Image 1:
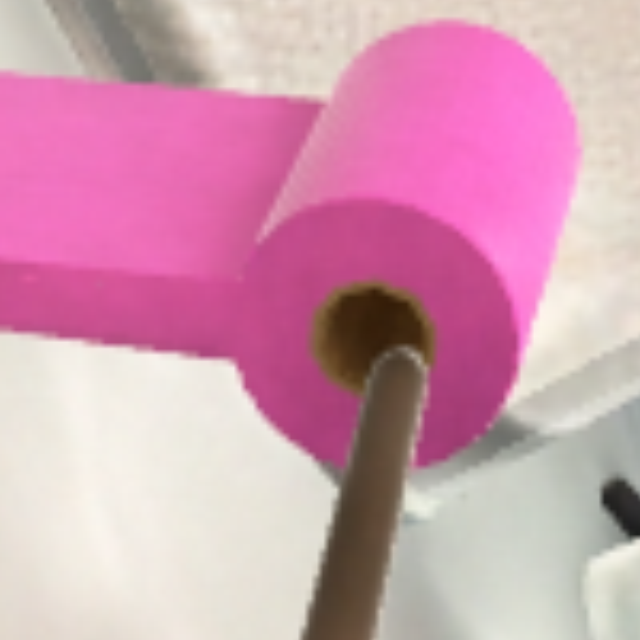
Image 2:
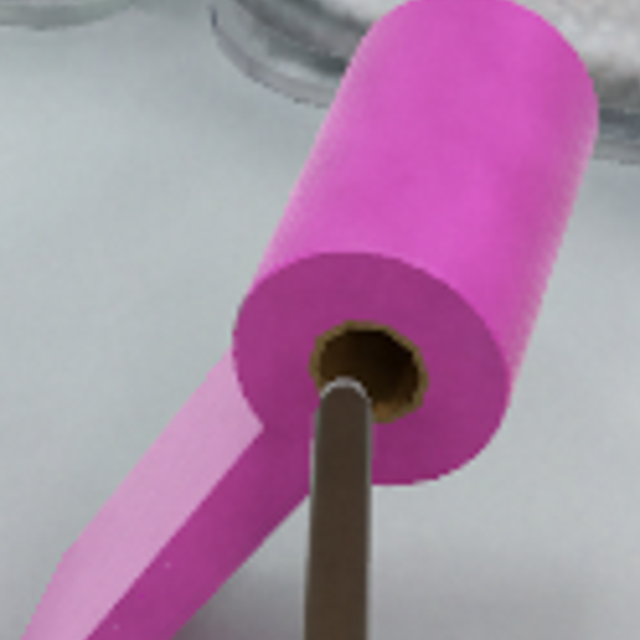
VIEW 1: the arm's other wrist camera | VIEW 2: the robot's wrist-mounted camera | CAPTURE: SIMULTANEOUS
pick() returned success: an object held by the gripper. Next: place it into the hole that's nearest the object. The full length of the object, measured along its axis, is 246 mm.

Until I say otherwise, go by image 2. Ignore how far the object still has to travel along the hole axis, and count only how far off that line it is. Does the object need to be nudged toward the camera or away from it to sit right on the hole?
Away from it
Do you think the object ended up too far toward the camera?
Yes
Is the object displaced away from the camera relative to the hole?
No
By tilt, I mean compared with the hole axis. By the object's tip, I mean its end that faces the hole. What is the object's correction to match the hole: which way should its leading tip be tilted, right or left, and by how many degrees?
Right, 13 degrees
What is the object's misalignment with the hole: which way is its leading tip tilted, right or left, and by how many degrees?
Left, 13 degrees
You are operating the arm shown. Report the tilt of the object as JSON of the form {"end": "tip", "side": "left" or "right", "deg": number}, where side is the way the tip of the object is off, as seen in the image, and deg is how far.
{"end": "tip", "side": "left", "deg": 13}
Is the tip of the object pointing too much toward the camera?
Yes
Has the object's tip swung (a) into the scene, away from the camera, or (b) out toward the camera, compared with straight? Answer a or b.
b
